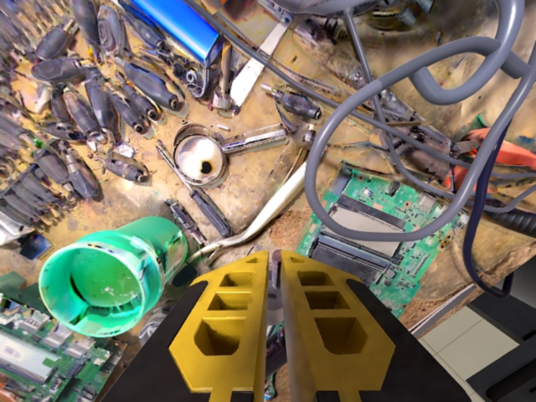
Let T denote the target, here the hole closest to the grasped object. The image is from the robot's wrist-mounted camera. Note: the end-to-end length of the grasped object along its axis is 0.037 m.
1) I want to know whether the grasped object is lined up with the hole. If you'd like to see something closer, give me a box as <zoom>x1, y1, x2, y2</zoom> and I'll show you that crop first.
<zoom>230, 240, 330, 340</zoom>
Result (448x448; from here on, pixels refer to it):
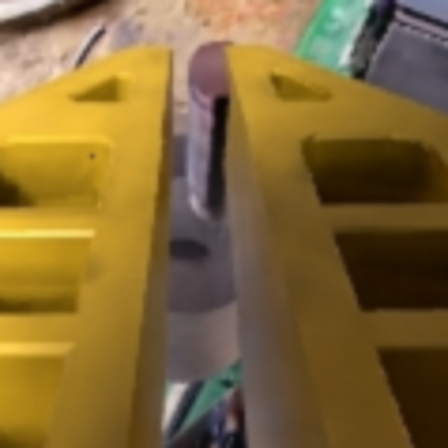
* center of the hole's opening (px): (187, 216)
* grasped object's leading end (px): (212, 216)
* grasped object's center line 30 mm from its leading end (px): (218, 100)
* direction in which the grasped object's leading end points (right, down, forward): [0.01, 0.74, 0.67]
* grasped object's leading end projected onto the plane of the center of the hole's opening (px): (209, 237)
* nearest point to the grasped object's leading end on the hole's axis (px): (188, 195)
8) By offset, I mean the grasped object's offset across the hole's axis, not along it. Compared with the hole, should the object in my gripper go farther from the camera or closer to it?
It should go farther from the camera.
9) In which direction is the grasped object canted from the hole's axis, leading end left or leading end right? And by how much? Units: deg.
right, 1°
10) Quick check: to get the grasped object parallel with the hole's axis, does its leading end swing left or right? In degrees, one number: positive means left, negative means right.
1
